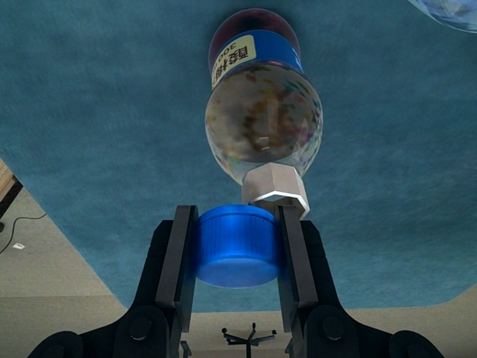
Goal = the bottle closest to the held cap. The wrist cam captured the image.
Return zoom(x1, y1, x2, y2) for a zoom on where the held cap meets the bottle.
zoom(150, 80, 370, 300)
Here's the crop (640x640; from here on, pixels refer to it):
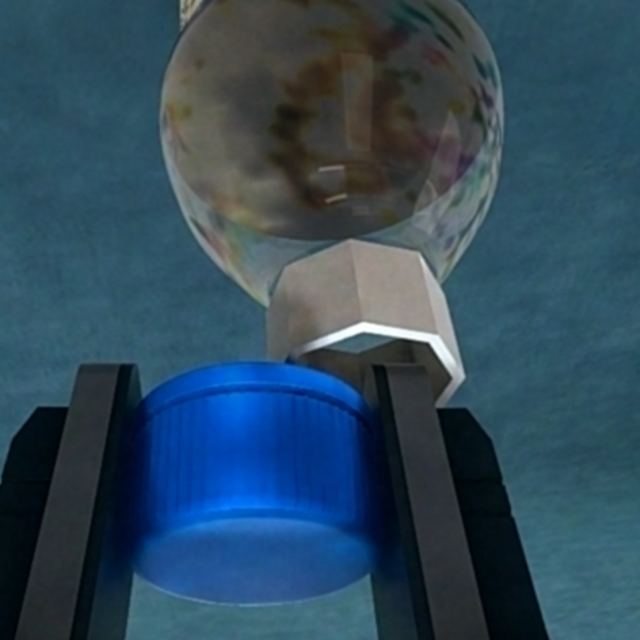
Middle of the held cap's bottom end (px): (252, 427)
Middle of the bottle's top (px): (365, 386)
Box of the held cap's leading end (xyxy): [132, 360, 372, 481]
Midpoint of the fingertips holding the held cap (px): (252, 446)
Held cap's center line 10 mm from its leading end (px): (253, 500)
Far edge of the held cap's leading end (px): (262, 481)
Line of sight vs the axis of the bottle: 54°
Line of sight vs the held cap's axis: 60°
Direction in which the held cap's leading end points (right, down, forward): [-0.01, -0.77, 0.64]
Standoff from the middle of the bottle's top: 4 mm
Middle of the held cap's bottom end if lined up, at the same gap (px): (369, 413)
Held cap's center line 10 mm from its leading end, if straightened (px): (254, 497)
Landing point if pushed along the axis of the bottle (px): (251, 401)
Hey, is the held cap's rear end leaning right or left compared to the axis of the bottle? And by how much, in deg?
1° left
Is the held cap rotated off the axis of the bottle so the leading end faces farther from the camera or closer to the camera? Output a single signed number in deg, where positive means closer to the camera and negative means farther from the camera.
+4
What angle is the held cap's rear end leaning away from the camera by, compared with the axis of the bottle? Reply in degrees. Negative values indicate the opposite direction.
+4
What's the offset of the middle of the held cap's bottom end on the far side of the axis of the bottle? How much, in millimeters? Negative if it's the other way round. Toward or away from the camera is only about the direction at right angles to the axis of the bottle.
+1
